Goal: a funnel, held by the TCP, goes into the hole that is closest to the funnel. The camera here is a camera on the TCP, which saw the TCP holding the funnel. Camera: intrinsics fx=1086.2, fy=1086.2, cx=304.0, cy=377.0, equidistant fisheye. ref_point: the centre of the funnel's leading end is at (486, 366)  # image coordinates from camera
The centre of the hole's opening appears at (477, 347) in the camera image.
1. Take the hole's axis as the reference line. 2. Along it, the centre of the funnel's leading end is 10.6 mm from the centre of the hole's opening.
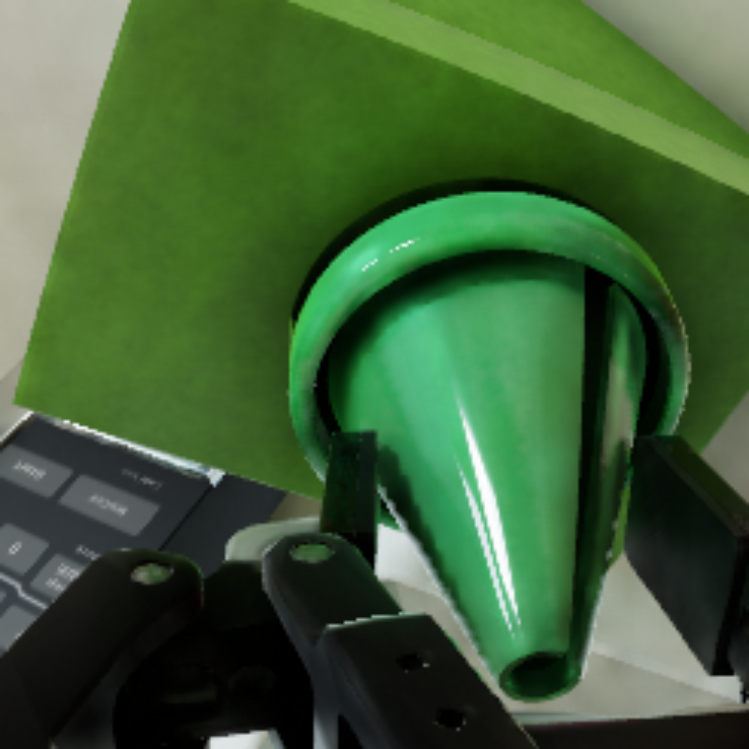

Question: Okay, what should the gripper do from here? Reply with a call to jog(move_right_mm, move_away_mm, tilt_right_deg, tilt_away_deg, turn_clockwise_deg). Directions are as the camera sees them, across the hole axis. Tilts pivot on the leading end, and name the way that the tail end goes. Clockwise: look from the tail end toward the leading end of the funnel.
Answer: jog(-1.1, 3.2, -1, 1, 0)
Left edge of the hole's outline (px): (293, 375)
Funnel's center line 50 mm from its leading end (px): (523, 572)
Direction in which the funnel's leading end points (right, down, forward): [0.02, -0.59, 0.80]
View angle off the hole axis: 36°
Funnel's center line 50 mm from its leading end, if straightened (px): (516, 575)
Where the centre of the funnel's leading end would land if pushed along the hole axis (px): (481, 332)
